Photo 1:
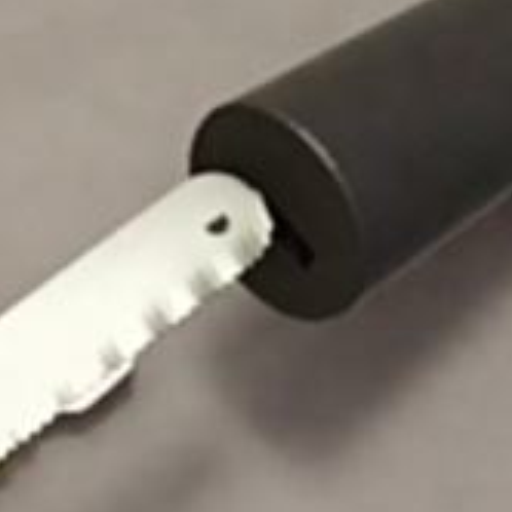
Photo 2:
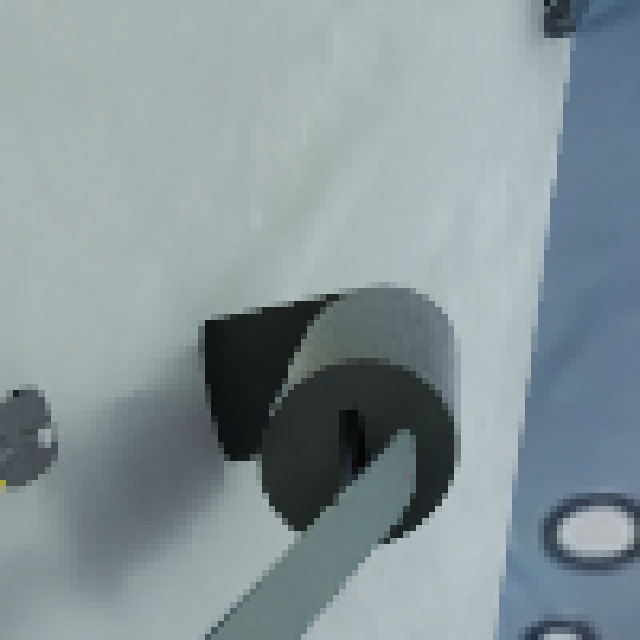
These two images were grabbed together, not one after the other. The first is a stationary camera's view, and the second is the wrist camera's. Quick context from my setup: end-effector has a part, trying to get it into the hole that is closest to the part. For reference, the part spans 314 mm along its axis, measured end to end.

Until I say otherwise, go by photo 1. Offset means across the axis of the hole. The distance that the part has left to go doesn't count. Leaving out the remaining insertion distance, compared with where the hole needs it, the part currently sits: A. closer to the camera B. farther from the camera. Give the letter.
A

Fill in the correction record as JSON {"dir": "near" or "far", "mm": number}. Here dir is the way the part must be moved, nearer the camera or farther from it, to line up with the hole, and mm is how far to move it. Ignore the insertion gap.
{"dir": "far", "mm": 7.6}

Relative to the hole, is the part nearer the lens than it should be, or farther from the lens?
Nearer

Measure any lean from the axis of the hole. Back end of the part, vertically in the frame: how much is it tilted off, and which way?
5.2°, down

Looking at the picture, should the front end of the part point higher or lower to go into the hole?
lower

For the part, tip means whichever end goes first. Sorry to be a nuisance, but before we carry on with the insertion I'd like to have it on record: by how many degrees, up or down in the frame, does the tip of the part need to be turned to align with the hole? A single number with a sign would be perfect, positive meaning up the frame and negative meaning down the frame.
-5.2°

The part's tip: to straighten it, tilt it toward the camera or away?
Away, by 13.6°.

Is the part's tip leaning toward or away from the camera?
It's leaning toward the camera.

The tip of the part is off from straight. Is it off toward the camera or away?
toward

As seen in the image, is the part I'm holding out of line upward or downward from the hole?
upward

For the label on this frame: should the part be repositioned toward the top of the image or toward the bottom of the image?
Bottom
